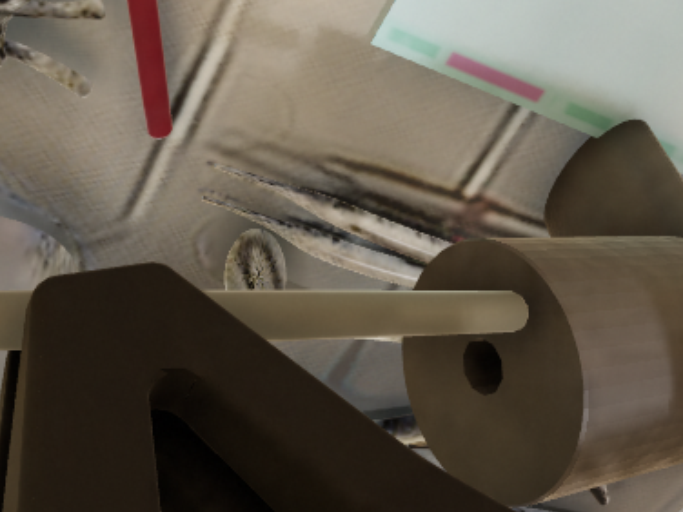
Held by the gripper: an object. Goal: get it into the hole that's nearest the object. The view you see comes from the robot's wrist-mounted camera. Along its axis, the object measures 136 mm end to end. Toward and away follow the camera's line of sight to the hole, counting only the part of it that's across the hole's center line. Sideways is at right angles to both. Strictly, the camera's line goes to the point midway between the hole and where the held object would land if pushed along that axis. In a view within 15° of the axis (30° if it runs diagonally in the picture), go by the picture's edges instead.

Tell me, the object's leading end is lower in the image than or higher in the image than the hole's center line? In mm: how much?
higher, 6.8 mm

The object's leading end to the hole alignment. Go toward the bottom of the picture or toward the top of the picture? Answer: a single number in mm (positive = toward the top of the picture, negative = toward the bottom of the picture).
-6.8

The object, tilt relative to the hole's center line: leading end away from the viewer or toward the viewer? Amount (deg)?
toward, 2°

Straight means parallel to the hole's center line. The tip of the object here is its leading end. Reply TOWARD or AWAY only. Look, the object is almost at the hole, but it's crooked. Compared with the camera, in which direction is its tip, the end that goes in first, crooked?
TOWARD

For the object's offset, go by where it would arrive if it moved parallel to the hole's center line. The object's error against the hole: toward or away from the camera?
Toward

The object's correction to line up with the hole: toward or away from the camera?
Away

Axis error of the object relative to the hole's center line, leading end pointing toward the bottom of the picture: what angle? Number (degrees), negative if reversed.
3

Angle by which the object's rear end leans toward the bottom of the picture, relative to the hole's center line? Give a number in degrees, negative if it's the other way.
-3

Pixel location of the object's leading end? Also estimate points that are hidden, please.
(516, 311)

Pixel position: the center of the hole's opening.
(482, 366)

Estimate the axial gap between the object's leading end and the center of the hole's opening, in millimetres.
1.9 mm

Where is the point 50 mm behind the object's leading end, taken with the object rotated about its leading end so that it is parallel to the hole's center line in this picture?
(195, 338)

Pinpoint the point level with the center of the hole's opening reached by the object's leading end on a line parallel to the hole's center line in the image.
(525, 310)
